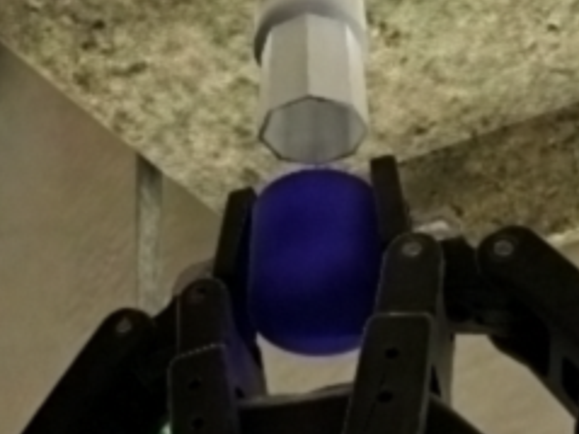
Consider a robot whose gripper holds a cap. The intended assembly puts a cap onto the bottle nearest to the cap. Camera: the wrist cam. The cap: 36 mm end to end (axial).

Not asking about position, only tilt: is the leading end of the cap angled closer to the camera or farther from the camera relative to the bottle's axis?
Farther

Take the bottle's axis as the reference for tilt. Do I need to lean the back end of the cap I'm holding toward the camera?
No.

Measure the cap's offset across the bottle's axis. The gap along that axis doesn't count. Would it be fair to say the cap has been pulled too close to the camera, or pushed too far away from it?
pushed

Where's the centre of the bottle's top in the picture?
(313, 133)

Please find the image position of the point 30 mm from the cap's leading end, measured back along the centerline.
(321, 307)

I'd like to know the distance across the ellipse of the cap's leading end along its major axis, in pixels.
131 px

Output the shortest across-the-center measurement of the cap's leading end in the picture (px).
92 px

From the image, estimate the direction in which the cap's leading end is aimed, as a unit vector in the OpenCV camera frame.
[-0.02, -0.68, 0.73]

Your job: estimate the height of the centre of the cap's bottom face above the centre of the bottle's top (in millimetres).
17 mm

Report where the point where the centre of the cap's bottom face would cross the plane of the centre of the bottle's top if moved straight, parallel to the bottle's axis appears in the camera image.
(316, 166)
